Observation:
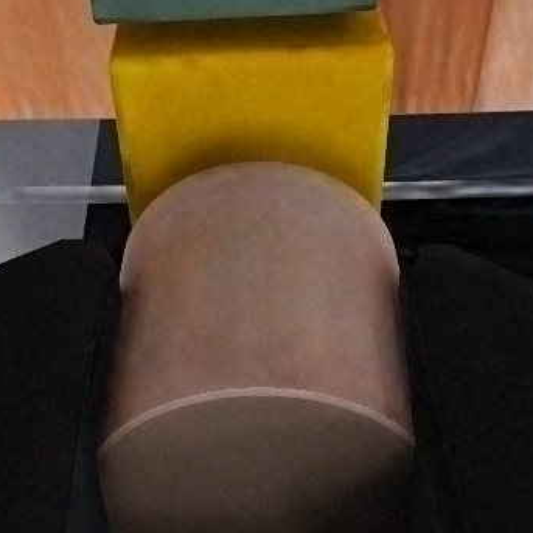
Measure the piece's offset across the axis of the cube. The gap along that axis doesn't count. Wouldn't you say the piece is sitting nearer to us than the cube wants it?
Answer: No

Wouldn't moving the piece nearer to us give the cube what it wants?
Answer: Yes

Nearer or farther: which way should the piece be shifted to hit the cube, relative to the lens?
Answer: Nearer
